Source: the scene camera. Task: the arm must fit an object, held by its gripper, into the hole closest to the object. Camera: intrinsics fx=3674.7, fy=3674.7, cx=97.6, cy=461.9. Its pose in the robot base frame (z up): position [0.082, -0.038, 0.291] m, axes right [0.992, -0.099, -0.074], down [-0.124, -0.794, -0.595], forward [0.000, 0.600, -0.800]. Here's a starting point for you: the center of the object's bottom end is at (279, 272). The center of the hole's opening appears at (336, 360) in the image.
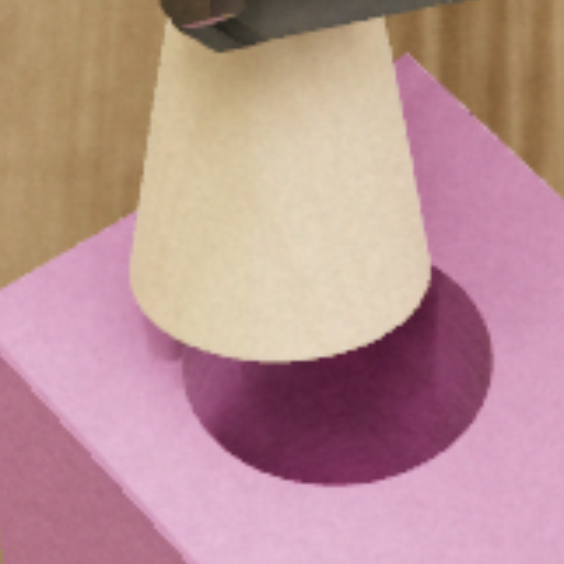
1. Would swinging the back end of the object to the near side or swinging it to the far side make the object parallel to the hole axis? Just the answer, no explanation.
Near side
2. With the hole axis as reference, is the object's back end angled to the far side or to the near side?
Far side
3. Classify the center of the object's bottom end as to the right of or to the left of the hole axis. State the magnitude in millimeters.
4.3 mm left
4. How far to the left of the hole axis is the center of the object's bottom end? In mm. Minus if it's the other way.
+4.3
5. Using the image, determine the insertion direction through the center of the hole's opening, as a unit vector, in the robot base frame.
[0.00, 0.00, -1.00]
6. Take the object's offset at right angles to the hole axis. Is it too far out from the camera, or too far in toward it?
Too far out from the camera, 5.9 mm.
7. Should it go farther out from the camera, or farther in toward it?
Farther in toward the camera, 5.9 mm.
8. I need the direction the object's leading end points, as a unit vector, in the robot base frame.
[-0.05, -0.24, -0.97]
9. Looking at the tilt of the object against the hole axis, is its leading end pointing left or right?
Left
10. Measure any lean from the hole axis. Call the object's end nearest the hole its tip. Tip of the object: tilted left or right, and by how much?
Left by 2°
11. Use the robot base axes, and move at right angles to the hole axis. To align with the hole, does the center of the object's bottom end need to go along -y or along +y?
-y
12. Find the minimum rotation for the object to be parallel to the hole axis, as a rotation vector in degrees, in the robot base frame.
[14, -3, 0]
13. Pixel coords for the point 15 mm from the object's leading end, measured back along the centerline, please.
(276, 118)
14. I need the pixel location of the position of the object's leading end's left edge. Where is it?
(129, 276)
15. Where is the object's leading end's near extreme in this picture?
(283, 364)
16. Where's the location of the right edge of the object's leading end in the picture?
(430, 268)
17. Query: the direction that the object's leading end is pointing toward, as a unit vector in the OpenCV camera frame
[0.05, 0.78, 0.63]
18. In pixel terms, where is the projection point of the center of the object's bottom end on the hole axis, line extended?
(335, 326)
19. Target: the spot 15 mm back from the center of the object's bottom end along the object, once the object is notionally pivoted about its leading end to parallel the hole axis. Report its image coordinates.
(272, 150)
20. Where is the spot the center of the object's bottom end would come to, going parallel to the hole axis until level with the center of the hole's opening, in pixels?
(281, 306)
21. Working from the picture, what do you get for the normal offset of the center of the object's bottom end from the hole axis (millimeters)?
7.3
